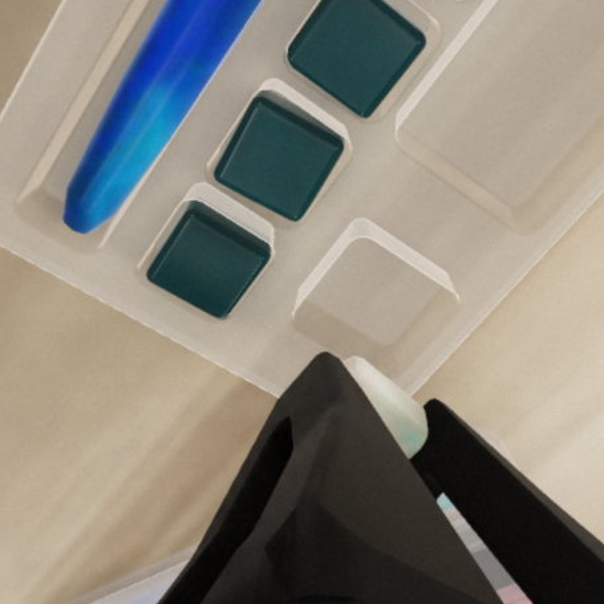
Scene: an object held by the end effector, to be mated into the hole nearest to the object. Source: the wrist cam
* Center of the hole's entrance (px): [376, 312]
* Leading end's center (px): [358, 409]
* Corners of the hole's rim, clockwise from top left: [359, 231], [467, 302], [391, 385], [284, 322]
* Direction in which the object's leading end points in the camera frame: [-0.05, -0.48, 0.88]
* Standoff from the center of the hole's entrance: 30 mm
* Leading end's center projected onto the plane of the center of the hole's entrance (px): [355, 321]
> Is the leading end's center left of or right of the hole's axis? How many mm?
5 mm left
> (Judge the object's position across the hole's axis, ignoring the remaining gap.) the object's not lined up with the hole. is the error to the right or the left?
to the left
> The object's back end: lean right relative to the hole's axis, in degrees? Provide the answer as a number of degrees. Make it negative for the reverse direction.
0
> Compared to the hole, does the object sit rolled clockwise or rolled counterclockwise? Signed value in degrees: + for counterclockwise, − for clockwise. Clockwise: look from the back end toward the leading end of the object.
-9
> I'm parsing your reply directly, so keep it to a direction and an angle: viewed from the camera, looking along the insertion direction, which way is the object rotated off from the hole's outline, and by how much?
clockwise 9°
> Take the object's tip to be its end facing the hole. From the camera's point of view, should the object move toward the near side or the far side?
Toward the near side.
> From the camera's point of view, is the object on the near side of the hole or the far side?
The far side.
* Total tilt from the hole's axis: 1 degree
